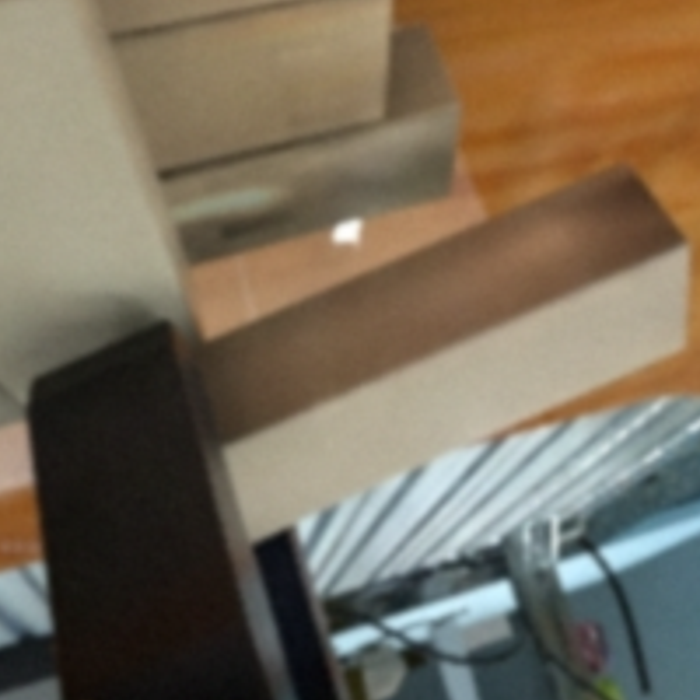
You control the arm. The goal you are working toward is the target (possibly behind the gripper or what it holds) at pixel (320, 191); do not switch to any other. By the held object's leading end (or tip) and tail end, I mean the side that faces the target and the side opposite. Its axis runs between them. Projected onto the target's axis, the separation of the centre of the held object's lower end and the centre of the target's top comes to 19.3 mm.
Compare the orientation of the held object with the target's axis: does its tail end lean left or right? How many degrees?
right, 4°

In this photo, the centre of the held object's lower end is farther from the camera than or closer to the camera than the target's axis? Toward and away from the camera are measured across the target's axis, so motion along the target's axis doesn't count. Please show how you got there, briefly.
Leading end at (368, 330), target at (320, 191)
Gap along the axis ≈ 19.3 mm
Pushed straight on, it lands at (328, 204)
Its miss has a component of 14.3 px farther from the camera
Scale that way ≈ 3.51 px/mm
Offset = 14.3 / 3.51 = 4.1 mm
Answer: farther

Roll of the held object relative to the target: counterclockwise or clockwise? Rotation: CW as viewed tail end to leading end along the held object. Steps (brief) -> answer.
Across its leading end, its midline runs from (95, 449) to (629, 216)
Matched to the target, that would run from (76, 427) to (627, 242)
So it's rolled about 9° counterclockwise
Answer: counterclockwise

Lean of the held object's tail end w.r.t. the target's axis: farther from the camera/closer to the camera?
closer

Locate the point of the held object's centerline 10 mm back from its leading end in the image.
(393, 393)

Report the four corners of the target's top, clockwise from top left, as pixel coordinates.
(153, 184), (466, 103), (454, 198), (191, 269)

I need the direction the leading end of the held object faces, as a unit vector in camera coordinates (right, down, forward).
[-0.34, -0.67, 0.66]

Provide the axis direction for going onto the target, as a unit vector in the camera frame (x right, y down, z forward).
[-0.30, -0.83, 0.47]

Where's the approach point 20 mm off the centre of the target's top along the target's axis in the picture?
(362, 325)

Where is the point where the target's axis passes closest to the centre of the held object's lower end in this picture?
(360, 320)

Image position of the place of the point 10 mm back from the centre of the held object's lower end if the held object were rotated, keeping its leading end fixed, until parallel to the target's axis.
(390, 402)
